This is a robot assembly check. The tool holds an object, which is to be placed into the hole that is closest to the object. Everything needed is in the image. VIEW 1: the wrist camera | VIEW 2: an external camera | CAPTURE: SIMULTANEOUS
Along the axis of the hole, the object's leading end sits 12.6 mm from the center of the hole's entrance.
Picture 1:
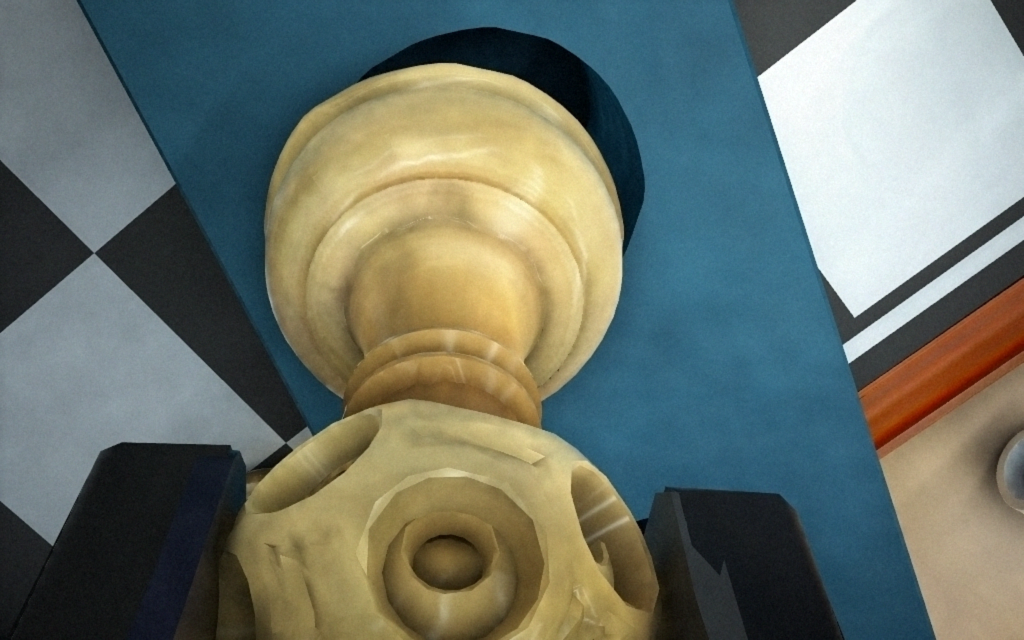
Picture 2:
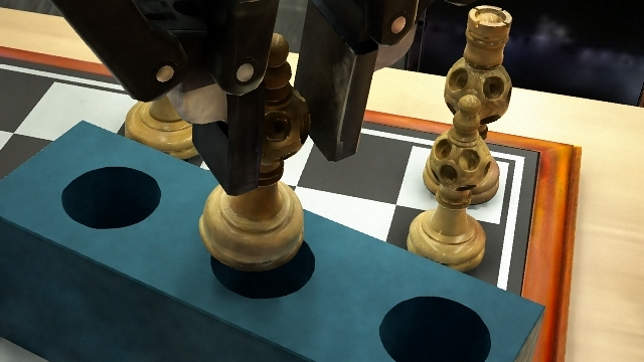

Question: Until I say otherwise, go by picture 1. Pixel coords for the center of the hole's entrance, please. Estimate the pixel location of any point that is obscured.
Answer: (482, 193)
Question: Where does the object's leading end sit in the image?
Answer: (443, 231)
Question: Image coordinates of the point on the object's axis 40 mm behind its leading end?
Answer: (431, 583)
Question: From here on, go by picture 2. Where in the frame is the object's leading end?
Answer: (251, 232)
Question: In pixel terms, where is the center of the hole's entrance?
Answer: (263, 261)
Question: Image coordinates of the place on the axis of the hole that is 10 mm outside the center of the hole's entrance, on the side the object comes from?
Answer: (263, 235)
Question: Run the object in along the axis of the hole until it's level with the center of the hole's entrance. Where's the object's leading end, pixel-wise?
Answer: (251, 266)
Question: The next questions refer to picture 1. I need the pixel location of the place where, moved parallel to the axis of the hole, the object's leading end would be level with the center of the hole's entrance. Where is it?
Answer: (440, 189)
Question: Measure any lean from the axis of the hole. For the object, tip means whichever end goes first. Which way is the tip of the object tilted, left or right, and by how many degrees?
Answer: Right, 3.1 degrees
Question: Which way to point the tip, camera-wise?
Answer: Away from the camera.
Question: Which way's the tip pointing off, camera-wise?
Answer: Toward the camera.
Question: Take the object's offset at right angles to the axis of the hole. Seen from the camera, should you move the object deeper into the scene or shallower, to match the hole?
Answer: Deeper
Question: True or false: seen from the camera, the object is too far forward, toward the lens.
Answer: True
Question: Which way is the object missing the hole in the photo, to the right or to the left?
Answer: It's missing it to the left.
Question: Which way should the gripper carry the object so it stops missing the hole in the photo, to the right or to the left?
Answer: It should carry it to the right.
